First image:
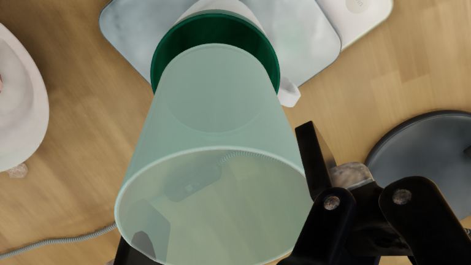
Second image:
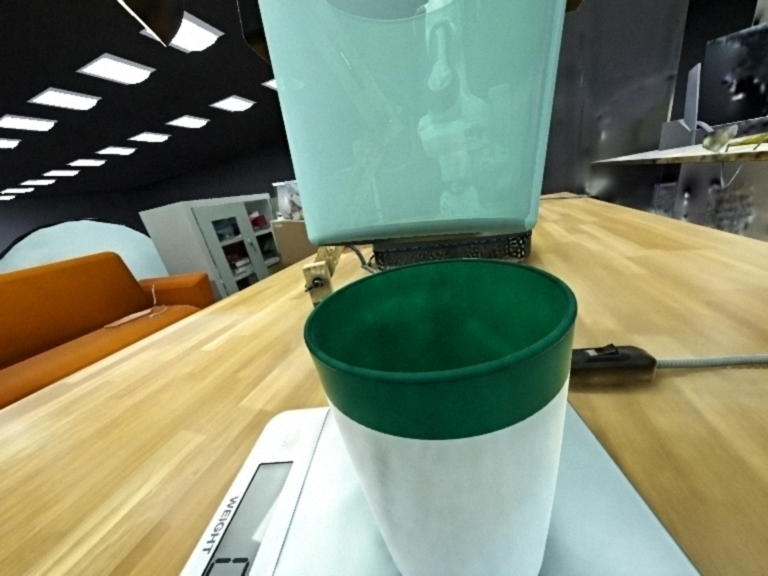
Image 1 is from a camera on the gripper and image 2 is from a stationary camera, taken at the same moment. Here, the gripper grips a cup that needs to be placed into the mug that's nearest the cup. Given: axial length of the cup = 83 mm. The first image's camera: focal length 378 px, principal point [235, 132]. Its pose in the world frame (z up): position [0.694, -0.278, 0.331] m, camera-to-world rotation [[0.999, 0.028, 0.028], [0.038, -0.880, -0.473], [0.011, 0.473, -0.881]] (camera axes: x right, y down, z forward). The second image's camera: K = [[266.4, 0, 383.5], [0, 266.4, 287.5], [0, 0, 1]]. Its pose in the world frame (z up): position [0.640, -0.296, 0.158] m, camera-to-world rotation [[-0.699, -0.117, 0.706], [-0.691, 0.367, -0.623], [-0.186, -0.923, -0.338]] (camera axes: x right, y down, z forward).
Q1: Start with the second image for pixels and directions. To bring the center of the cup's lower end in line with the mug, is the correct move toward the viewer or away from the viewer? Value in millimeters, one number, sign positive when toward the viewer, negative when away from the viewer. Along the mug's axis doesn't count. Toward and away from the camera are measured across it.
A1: +0.2

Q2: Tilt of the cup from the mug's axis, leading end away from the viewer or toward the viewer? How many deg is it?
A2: Toward, 13°

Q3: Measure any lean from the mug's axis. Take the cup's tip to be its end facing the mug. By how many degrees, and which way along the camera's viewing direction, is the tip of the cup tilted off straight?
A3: 13° toward the camera

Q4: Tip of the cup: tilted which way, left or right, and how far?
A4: 6° to the left

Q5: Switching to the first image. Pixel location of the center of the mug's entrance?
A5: [215, 80]

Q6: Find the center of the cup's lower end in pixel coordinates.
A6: [215, 91]

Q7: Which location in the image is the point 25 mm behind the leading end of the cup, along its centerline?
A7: [216, 121]

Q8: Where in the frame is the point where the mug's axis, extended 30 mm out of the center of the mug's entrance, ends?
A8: [213, 101]

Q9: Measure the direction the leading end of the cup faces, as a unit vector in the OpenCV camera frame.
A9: [-0.06, -0.67, 0.74]

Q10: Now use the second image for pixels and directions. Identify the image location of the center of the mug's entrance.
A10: [426, 294]

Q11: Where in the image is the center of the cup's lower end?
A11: [416, 240]

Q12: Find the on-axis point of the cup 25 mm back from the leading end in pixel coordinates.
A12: [412, 146]

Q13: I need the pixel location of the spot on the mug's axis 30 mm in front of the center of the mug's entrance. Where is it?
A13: [411, 191]

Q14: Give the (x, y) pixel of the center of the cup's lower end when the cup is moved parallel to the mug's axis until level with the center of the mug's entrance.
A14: [424, 294]

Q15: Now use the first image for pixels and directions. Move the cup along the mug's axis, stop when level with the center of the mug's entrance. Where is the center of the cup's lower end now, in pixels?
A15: [216, 80]
